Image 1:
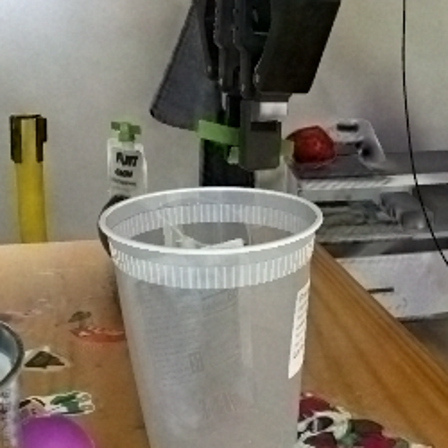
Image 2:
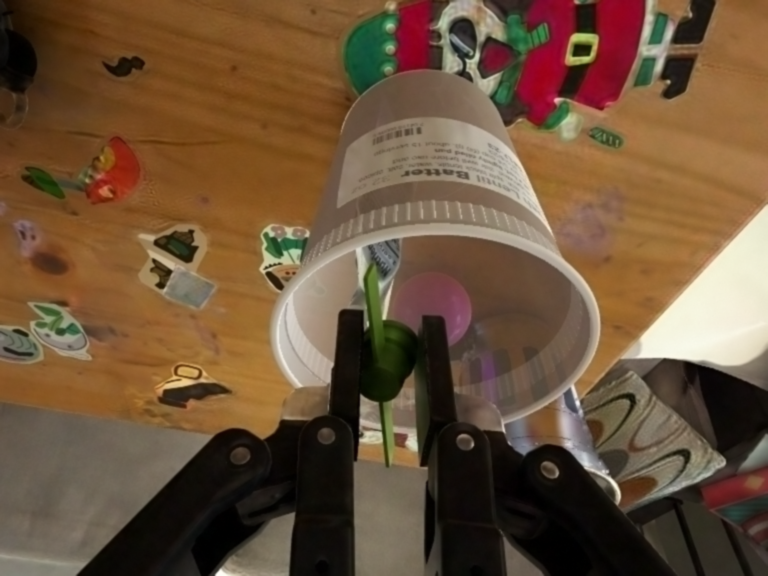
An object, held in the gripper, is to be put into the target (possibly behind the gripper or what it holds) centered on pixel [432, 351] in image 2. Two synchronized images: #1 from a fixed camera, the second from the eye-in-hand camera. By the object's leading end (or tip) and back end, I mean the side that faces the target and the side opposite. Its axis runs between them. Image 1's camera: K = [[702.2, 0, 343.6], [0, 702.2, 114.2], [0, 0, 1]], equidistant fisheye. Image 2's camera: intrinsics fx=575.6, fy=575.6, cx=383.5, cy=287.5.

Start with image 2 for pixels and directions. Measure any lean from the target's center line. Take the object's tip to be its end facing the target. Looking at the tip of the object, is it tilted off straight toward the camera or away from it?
Away

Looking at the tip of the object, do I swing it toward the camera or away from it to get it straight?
Toward

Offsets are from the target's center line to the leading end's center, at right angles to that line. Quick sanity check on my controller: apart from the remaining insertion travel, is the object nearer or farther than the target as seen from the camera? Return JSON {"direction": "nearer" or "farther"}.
{"direction": "nearer"}

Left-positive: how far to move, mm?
-13.7 mm

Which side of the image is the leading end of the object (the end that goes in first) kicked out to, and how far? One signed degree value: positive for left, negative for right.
-9.2°

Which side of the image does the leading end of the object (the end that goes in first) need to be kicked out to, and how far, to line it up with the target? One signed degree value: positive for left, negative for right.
9.2°
